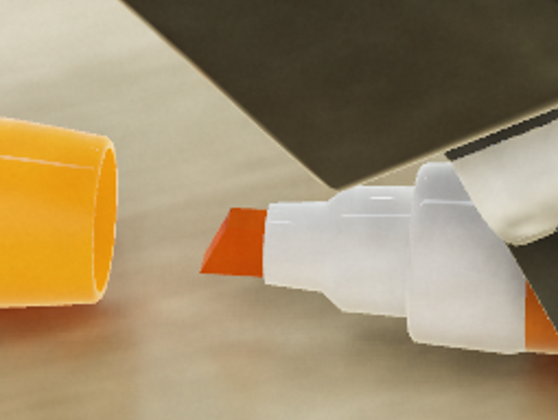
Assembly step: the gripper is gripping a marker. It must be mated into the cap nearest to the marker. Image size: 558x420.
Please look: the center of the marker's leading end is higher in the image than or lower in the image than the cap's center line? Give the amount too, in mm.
lower, 2.0 mm
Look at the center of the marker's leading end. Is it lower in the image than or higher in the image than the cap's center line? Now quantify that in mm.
lower, 2.0 mm
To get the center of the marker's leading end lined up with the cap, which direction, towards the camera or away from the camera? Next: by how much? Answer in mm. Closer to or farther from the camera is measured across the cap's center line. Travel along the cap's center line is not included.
towards, 1.7 mm
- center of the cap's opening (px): (104, 220)
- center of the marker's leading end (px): (201, 249)
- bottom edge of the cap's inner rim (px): (99, 292)
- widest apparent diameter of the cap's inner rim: 143 px
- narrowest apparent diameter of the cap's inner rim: 21 px
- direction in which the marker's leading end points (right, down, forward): [-0.98, -0.06, 0.16]
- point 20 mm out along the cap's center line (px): (327, 235)
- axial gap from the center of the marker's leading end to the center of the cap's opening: 8.7 mm
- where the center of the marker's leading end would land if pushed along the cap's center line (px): (105, 242)
